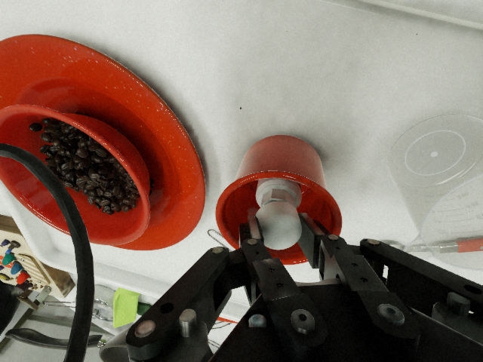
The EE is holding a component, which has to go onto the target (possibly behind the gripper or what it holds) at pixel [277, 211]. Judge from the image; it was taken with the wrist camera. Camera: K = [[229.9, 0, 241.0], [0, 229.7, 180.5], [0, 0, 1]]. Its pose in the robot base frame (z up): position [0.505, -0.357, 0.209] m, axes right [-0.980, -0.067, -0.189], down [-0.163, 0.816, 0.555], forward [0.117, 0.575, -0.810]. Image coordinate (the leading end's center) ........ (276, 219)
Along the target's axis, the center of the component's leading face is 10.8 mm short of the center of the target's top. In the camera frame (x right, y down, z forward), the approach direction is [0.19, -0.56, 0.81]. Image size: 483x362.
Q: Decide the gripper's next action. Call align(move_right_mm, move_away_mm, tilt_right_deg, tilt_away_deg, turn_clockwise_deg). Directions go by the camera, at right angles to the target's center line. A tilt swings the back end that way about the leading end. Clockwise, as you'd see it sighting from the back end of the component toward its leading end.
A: align(0.1, 1.6, -14, 7, 0)
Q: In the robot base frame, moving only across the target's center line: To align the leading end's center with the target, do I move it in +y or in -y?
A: +y
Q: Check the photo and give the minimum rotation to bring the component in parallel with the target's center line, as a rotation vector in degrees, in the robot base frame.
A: [-8, 14, 0]
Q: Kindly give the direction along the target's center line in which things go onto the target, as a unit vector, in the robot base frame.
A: [0.00, 0.00, -1.00]
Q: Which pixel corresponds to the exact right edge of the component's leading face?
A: (298, 219)
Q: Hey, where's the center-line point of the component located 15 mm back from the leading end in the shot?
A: (280, 233)
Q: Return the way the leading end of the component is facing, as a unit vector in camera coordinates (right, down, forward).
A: [-0.06, -0.46, 0.88]
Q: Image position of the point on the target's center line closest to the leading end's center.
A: (276, 221)
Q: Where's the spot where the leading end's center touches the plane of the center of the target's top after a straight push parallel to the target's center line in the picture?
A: (277, 210)
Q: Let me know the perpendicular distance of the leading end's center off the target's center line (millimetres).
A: 2 mm
